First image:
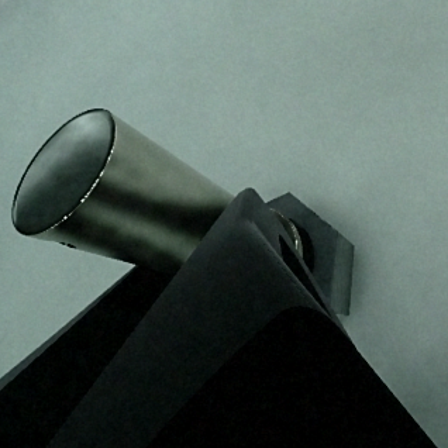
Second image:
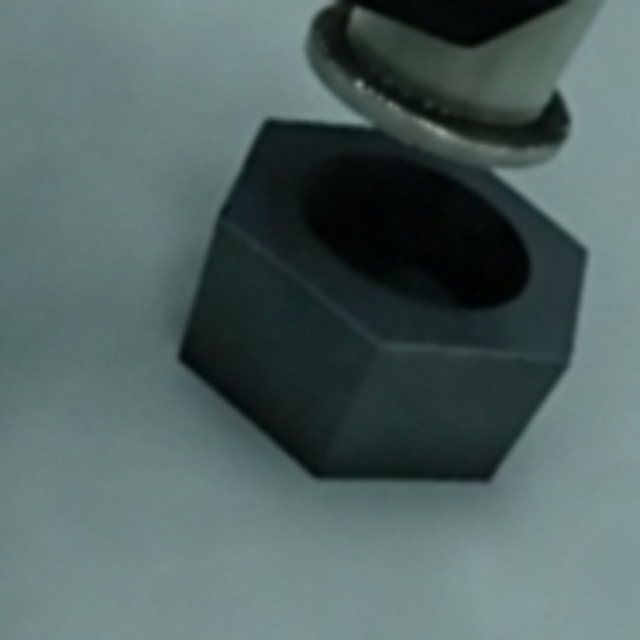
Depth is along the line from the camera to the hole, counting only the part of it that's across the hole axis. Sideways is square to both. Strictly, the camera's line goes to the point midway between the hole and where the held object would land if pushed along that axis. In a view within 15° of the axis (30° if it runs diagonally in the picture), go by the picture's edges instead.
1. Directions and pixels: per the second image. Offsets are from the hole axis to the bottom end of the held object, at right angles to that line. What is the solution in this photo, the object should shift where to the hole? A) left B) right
B

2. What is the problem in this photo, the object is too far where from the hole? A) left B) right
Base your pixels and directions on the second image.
A

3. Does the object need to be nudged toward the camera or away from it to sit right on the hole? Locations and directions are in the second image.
Away from it

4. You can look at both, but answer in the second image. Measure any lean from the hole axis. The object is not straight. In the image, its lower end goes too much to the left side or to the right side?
left

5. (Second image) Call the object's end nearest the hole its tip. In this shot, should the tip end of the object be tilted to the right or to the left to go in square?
It should be tilted to the right.

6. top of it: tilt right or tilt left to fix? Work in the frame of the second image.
left
